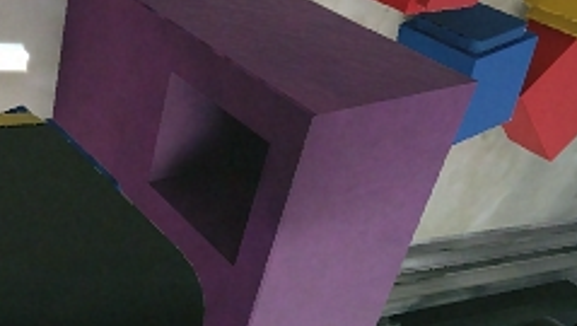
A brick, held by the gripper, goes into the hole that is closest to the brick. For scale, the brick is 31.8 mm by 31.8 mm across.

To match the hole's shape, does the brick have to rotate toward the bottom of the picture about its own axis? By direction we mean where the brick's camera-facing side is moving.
no
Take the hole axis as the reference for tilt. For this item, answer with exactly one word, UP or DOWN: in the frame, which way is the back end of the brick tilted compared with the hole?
DOWN
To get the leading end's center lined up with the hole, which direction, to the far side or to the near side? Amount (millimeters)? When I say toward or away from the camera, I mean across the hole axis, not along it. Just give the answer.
4.8 mm to the near side
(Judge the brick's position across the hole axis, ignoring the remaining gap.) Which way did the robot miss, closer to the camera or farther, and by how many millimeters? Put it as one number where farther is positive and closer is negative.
+4.8 mm
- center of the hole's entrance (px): [201, 165]
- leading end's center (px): [77, 192]
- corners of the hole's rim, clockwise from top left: [171, 71], [270, 143], [234, 267], [148, 183]
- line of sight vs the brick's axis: 61.4°
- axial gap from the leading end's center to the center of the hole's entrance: 30.2 mm
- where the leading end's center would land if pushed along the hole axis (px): [188, 167]
